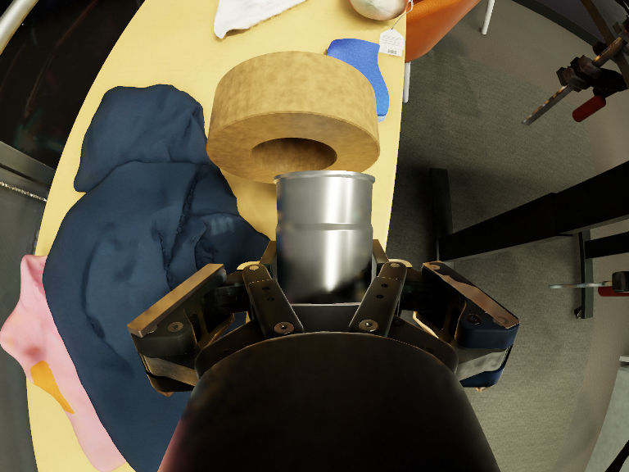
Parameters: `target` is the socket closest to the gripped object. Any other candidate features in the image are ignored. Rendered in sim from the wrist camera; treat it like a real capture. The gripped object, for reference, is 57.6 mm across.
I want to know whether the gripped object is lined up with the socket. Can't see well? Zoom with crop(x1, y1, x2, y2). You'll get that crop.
crop(200, 10, 520, 330)
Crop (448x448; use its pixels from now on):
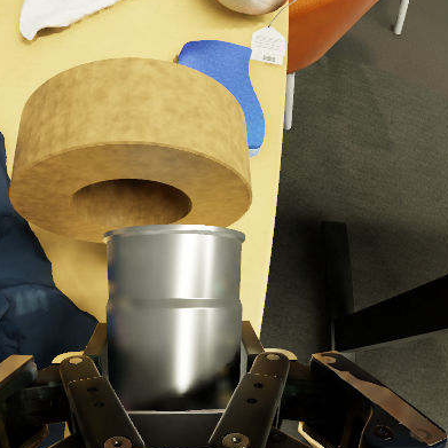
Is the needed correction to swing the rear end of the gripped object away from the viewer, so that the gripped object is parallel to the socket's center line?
No
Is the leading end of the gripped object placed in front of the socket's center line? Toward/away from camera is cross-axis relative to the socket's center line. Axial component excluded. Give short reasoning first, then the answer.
Leading end at (174, 236), socket at (130, 207)
Gap along the axis ≈ 23.2 mm
Pushed straight in, it lands at (173, 185)
Its miss has a component of 21.8 px toward the viewer
Scale that way ≈ 0.94 px/mm
Offset = 21.8 / 0.94 = 23.2 mm
=> Yes
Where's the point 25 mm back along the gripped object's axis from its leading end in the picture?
(174, 297)
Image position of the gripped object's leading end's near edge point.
(178, 224)
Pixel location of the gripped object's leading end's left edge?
(103, 236)
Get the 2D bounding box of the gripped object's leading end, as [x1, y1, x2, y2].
[103, 224, 245, 244]
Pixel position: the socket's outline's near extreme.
(127, 178)
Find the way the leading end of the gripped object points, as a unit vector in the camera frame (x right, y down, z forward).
[0.00, -1.00, -0.05]
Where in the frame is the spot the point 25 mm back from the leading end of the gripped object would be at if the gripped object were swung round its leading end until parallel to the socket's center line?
(174, 296)
